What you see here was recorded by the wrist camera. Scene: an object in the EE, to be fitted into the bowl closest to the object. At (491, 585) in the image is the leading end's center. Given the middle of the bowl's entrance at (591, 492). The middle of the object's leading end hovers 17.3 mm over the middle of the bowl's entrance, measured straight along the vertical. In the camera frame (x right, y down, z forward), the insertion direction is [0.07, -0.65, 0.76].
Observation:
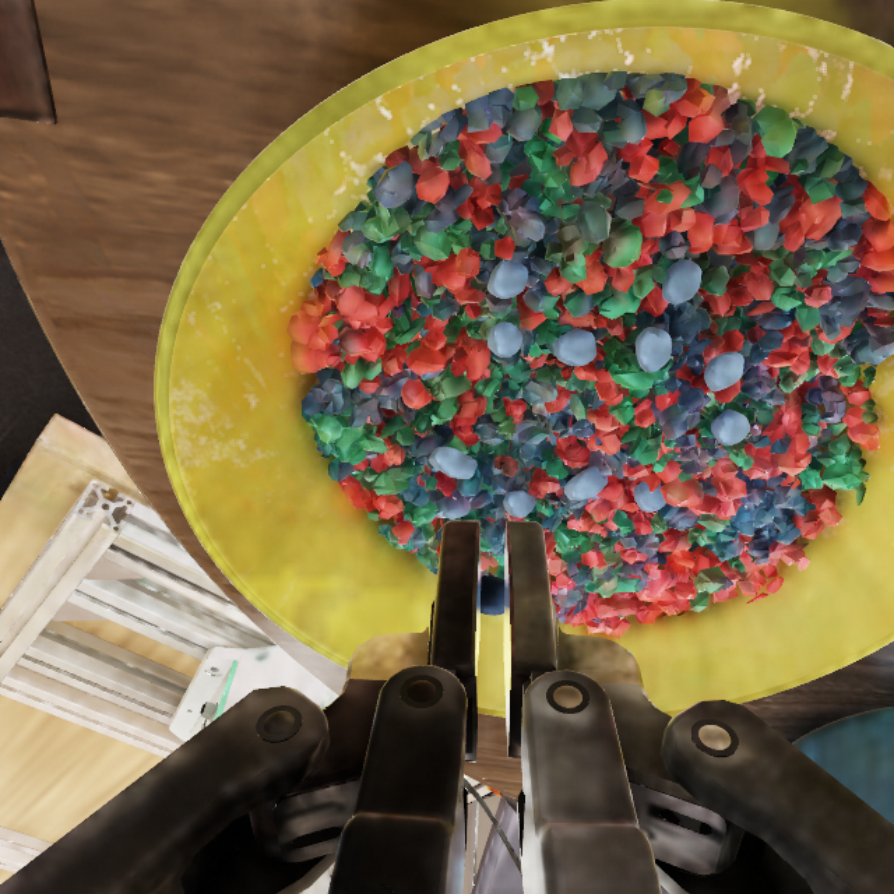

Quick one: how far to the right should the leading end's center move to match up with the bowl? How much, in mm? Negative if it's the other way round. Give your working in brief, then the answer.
Leading end at (491, 585), bowl at (591, 492)
Gap along the axis ≈ 17.3 mm
Pushed straight in, it lands at (493, 521)
Its miss has a component of 99.2 px to the left
Scale that way ≈ 4.87 px/mm
Offset = 99.2 / 4.87 = 20.4 mm
=> 20.4
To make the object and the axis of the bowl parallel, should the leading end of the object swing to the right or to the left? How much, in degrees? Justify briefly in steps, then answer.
Leading end at (491, 585)
10 mm back along its center line: (490, 627)
If it were straight, that would be at (490, 627)
The difference has a component of 0.4 px to the right
At about 5.4 px/mm, that's 0.4 / 5.4 = 0.1 mm
Its tail end leans asin(0.1 / 10) = 1° that way, so its leading end points to the left
=> 1° right
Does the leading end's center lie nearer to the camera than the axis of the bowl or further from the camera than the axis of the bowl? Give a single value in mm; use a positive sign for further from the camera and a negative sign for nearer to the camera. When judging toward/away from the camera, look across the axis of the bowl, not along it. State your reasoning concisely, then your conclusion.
Leading end at (491, 585), bowl at (591, 492)
Gap along the axis ≈ 17.3 mm
Pushed straight in, it lands at (493, 521)
Its miss has a component of 26.5 px further from the camera
Scale that way ≈ 3.44 px/mm
Offset = 26.5 / 3.44 = 7.7 mm
=> 7.7
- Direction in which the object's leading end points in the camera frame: [0.06, -0.66, 0.75]
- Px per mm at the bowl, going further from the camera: 3.6
